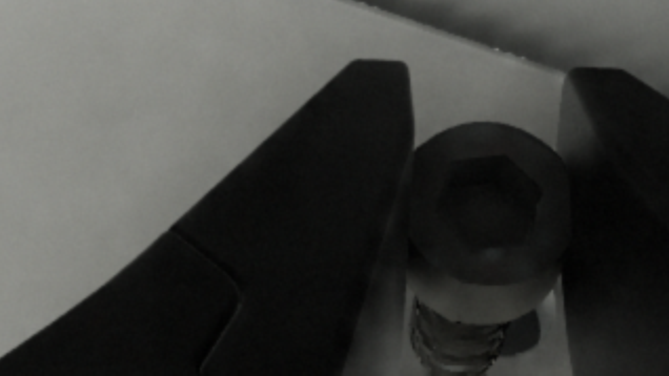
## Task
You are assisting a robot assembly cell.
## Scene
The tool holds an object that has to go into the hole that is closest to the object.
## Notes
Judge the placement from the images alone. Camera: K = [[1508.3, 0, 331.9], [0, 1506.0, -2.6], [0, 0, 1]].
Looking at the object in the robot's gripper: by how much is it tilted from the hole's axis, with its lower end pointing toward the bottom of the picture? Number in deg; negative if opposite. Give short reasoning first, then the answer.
Lower end at [455, 334]
20 mm back along its center line: [477, 245]
If it were straight, that would be at [465, 290]
The difference has a component of 45.4 px toward the top of the picture
At about 13.82 px/mm, that's 45.4 / 13.82 = 3.3 mm
Its rear end leans asin(3.3 / 20) = 9° that way, so its lower end points toward the bottom of the picture
Answer: 9

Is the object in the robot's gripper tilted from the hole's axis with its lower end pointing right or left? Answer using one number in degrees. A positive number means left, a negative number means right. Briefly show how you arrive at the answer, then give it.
Lower end at [455, 334]
20 mm back along its center line: [477, 245]
If it were straight, that would be at [465, 290]
The difference has a component of 13.6 px right
At about 13.93 px/mm, that's 13.6 / 13.93 = 1.0 mm
Its rear end leans asin(1.0 / 20) = 3° that way, so its lower end points left
Answer: 3

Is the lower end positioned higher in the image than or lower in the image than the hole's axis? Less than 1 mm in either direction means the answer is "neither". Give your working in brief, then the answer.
Lower end at [455, 334], hole at [503, 303]
Gap along the axis ≈ 8.0 mm
Pushed straight in, it lands at [452, 348]
Its miss has a component of 44.6 px toward the bottom of the picture
Scale that way ≈ 11.32 px/mm
Offset = 44.6 / 11.32 = 3.9 mm
Answer: lower
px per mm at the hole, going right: 11.2
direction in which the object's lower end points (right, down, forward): [-0.01, 0.51, 0.86]
